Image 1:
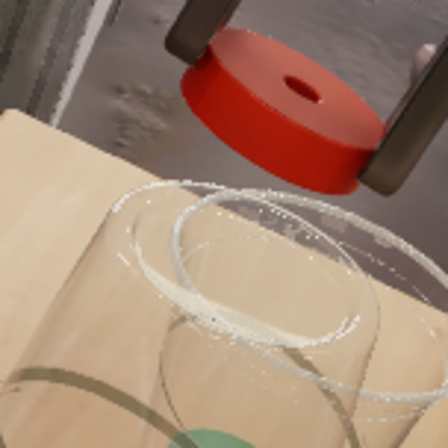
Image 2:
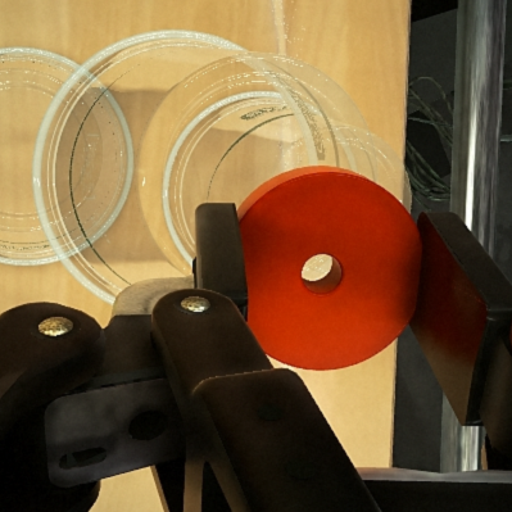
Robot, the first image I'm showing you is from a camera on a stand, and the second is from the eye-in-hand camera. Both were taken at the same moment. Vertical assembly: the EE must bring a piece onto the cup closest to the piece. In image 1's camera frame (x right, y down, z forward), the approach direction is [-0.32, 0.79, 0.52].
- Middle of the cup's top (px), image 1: [241, 275]
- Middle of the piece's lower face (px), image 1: [269, 133]
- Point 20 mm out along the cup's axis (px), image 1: [283, 183]
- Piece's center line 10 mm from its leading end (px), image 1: [298, 87]
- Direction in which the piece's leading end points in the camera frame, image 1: [-0.48, 0.78, 0.41]
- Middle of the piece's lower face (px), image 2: [316, 261]
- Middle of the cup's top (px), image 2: [260, 178]
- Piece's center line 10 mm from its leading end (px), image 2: [325, 274]
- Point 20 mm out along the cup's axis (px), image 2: [286, 178]
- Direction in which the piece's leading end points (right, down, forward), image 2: [-0.08, -0.22, 0.97]
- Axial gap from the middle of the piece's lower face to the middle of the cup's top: 19.7 mm
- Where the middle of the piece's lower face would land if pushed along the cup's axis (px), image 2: [287, 252]
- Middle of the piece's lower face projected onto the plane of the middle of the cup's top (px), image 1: [229, 222]
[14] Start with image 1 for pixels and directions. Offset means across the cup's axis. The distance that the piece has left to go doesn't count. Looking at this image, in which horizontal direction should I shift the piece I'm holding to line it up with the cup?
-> To the right.
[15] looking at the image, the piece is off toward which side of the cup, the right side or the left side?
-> the left side
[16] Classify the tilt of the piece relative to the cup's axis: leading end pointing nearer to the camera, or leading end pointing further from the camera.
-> Nearer
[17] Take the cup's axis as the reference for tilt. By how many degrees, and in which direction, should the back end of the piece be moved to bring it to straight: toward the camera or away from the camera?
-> 8°, toward the camera
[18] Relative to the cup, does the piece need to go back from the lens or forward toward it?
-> Forward toward the lens, 15.9 mm.
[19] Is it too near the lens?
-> No
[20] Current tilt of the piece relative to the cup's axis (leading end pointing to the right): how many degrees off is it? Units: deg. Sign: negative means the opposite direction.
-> -8
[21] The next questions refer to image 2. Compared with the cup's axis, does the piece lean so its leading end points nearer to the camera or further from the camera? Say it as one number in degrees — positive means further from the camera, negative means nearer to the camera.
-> 7
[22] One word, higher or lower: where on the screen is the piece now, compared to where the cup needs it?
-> lower
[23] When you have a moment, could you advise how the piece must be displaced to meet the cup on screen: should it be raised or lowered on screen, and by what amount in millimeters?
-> Raised, 14.5 mm
